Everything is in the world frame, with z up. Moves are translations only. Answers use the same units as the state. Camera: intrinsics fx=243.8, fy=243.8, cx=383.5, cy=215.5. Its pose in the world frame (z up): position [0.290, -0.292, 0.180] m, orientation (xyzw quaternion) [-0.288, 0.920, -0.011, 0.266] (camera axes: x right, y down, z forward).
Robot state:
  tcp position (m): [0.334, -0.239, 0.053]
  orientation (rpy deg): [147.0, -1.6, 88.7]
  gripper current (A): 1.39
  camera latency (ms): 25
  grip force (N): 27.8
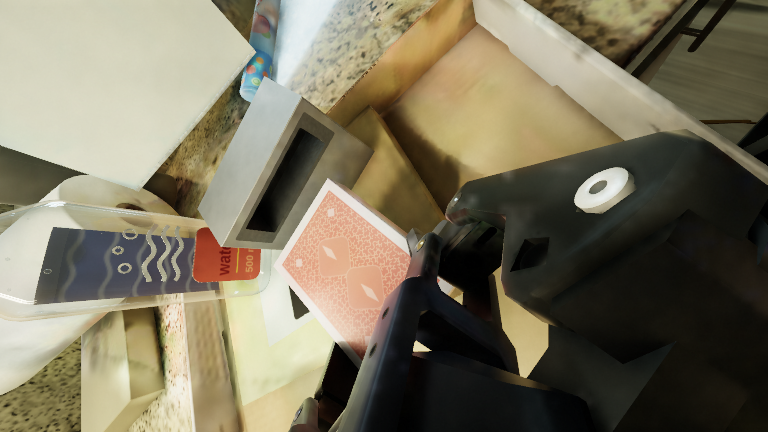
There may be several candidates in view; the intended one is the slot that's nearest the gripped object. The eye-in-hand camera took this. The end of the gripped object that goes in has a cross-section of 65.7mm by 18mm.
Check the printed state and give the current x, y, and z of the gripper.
[0.334, -0.239, 0.053]
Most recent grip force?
27.8 N
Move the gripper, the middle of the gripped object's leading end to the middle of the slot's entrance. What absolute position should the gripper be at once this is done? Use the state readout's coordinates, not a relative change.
[0.352, -0.254, 0.069]
